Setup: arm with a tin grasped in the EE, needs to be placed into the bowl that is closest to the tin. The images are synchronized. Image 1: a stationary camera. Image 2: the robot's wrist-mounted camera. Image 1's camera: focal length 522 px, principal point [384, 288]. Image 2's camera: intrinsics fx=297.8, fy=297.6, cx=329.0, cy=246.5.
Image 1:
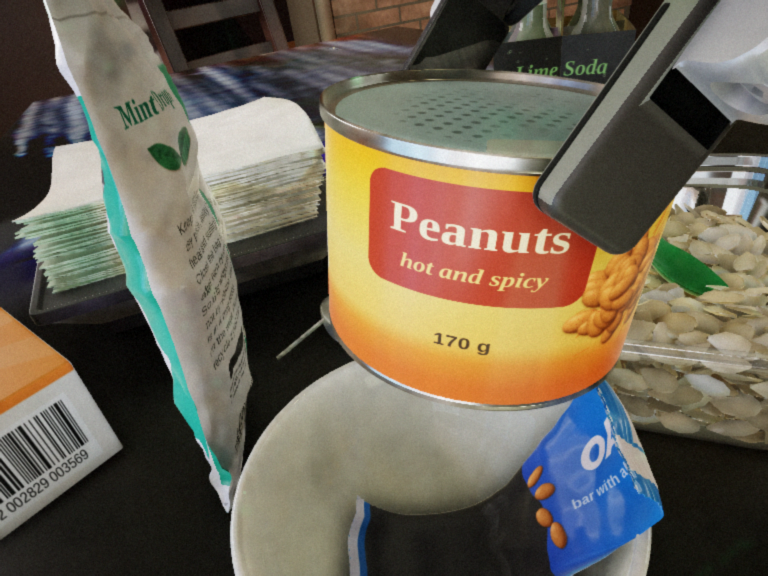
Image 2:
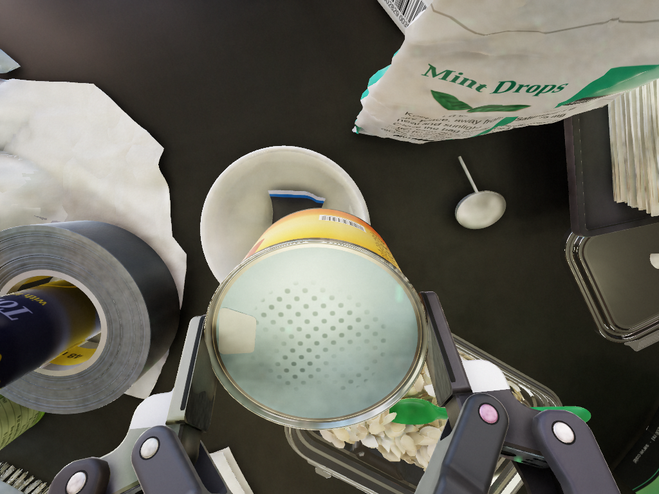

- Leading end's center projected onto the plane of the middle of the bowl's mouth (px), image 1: [475, 393]
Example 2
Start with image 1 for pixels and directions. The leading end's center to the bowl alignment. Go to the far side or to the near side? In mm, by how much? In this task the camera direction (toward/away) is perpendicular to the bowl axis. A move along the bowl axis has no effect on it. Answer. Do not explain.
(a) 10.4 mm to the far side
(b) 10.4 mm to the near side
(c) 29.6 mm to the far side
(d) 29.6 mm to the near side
d
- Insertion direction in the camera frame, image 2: [0.01, -0.15, 0.99]
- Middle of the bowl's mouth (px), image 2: [285, 234]
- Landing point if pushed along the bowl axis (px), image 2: [323, 266]
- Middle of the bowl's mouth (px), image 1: [429, 471]
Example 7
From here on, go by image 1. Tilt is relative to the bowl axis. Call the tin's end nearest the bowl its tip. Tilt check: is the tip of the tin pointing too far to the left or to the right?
left
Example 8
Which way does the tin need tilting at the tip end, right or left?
Right
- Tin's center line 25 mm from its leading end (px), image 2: [319, 302]
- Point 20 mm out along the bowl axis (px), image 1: [422, 424]
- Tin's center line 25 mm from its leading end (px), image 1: [482, 232]
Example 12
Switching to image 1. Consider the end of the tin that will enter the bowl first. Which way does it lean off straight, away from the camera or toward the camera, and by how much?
Toward the camera, 2°
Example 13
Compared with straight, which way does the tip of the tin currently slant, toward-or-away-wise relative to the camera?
Toward the camera
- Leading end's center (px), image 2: [321, 280]
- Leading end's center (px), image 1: [471, 308]
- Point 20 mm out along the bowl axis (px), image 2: [280, 238]
